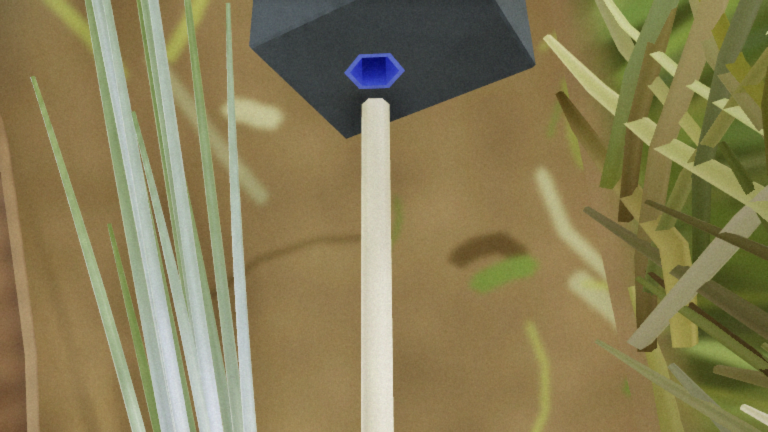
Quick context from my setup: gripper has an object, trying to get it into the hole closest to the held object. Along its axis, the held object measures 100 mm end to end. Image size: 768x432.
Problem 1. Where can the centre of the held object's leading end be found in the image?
(375, 104)

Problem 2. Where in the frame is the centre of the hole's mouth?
(374, 71)

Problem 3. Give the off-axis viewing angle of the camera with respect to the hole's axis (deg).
48.1°

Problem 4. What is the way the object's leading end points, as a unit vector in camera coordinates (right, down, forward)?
[-0.01, -0.93, 0.37]

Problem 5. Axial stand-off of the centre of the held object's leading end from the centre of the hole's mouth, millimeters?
3 mm

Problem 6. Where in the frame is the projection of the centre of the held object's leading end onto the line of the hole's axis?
(374, 86)

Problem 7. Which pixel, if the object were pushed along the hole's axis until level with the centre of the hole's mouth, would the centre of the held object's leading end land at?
(375, 89)

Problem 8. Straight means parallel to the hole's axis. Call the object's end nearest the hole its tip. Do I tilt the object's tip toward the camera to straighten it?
No.

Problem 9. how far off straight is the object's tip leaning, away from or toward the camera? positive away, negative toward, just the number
-9.9°

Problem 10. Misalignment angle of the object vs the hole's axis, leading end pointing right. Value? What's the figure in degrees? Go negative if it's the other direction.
0.8

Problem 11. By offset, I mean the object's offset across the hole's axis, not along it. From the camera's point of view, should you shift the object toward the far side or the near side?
The near side

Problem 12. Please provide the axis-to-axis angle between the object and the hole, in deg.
9.9°
